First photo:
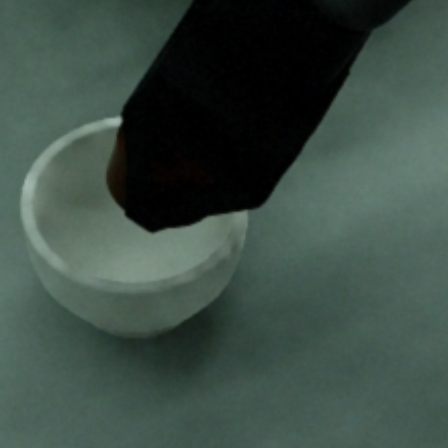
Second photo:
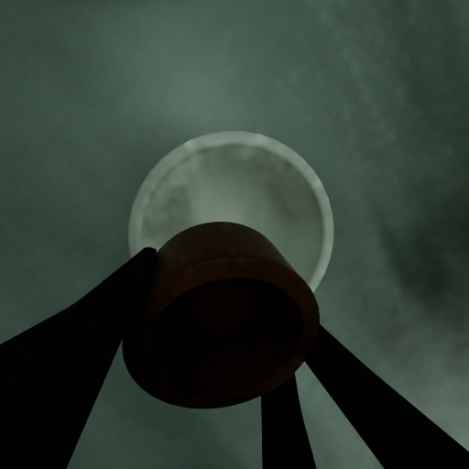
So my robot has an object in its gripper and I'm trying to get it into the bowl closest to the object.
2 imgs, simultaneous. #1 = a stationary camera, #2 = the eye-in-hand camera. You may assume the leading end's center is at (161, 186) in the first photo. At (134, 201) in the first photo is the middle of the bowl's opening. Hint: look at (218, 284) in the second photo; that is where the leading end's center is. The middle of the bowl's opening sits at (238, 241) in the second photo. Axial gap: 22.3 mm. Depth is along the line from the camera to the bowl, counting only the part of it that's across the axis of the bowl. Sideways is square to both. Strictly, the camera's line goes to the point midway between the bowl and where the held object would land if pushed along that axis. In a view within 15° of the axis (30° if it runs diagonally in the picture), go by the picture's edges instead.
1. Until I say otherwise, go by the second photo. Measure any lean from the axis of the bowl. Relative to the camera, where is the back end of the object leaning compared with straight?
Away from the camera
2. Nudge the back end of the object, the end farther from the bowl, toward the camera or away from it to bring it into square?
Toward the camera
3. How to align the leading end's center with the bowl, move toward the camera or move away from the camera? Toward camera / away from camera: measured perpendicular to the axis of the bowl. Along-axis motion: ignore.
toward
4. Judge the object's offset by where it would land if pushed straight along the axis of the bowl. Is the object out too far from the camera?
Yes
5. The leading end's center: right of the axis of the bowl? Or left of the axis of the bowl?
left
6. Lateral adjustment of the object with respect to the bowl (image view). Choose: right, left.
Right
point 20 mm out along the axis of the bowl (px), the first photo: (133, 171)
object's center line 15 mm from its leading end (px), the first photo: (169, 162)
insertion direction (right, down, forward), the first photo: [0.04, 0.65, 0.76]
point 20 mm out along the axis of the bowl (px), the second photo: (246, 251)
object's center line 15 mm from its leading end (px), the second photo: (223, 313)
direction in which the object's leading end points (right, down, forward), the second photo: [-0.18, -0.36, 0.91]
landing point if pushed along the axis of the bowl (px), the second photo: (215, 265)
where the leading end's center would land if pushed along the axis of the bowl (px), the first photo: (161, 219)
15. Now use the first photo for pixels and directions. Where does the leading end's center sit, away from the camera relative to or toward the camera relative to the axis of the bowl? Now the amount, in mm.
toward, 10.3 mm
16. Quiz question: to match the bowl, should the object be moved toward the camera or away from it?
Away from it
